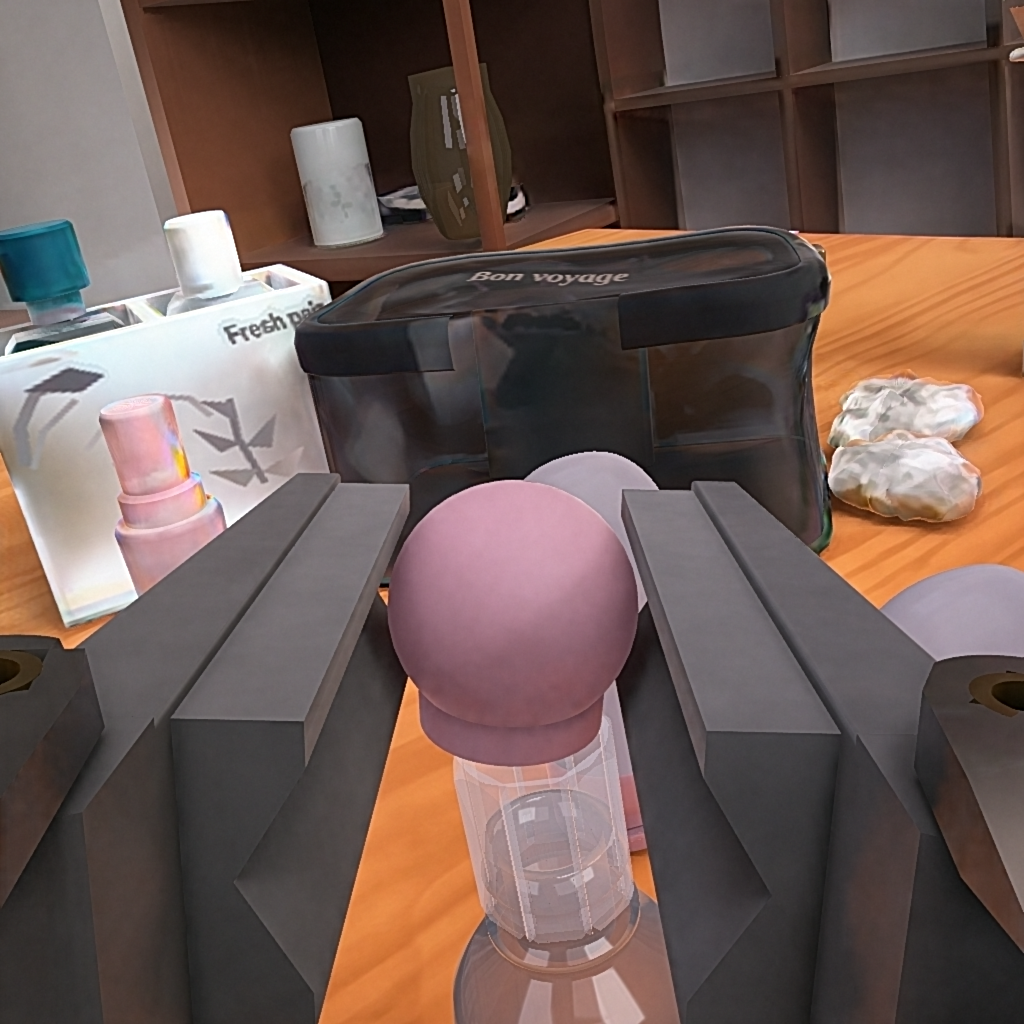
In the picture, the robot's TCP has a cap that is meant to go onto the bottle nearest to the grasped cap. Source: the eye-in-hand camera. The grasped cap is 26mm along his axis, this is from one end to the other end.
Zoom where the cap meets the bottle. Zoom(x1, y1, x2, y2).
zoom(300, 440, 770, 910)
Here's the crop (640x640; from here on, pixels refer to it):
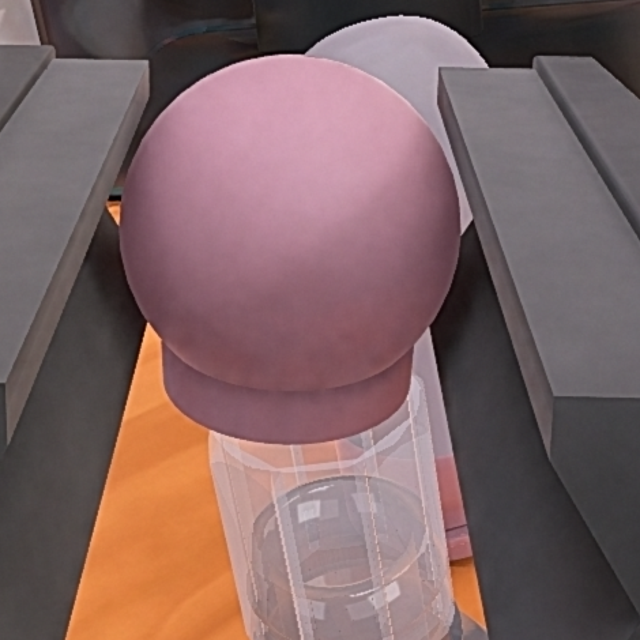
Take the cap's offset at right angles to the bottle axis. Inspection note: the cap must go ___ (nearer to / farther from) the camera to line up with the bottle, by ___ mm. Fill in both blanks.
Farther from, 2 mm
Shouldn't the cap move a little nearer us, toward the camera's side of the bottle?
No
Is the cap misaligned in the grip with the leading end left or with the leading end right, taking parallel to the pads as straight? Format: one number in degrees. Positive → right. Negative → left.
0
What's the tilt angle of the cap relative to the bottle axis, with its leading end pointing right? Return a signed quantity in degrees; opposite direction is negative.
-10
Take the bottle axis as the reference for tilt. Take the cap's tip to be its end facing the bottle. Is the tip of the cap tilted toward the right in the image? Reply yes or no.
no
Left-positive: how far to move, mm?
-2 mm
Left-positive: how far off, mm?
2 mm
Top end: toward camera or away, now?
away
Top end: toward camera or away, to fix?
toward
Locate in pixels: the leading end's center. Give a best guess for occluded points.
(286, 376)
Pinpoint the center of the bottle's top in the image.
(315, 405)
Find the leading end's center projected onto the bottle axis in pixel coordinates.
(306, 355)
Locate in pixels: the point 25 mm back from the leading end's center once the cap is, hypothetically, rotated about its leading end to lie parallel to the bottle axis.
(232, 83)
